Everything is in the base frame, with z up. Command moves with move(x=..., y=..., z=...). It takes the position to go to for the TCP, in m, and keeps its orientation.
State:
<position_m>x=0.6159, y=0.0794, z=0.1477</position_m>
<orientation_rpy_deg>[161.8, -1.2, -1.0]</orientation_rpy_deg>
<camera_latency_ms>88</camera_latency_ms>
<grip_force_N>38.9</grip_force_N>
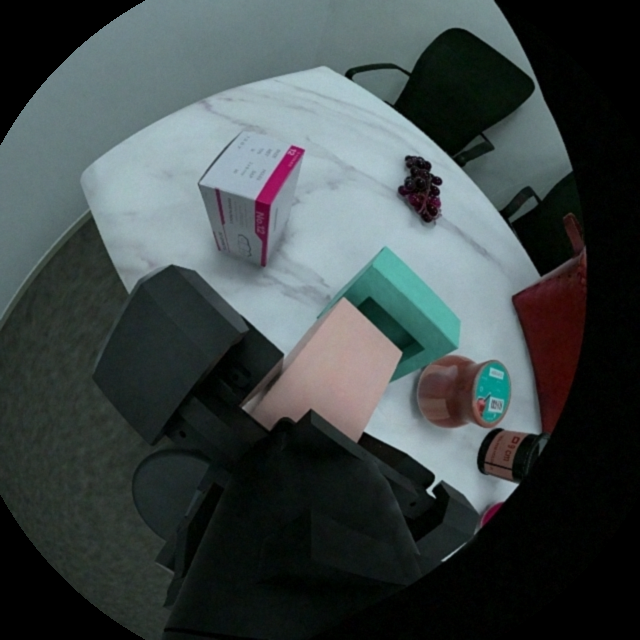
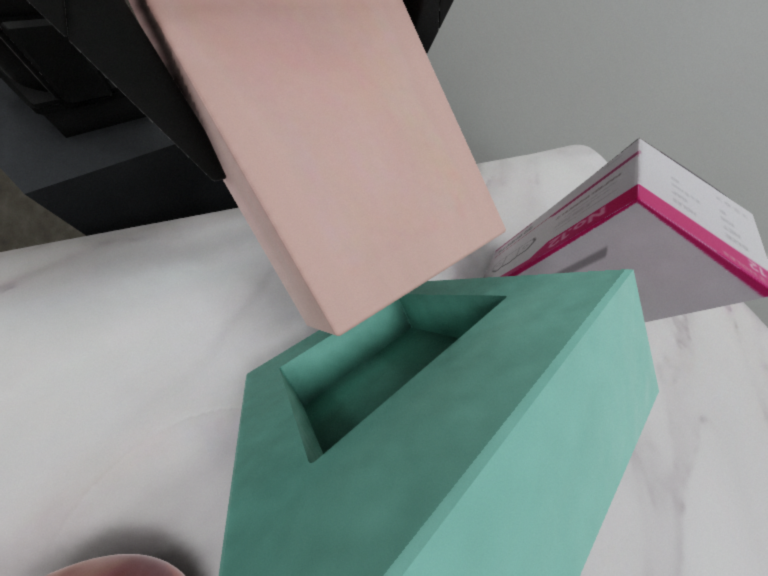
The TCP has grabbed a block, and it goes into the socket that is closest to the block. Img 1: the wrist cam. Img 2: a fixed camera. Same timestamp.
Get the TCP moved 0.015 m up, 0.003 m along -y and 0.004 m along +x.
move(x=0.6199, y=0.0764, z=0.1627)
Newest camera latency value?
88 ms
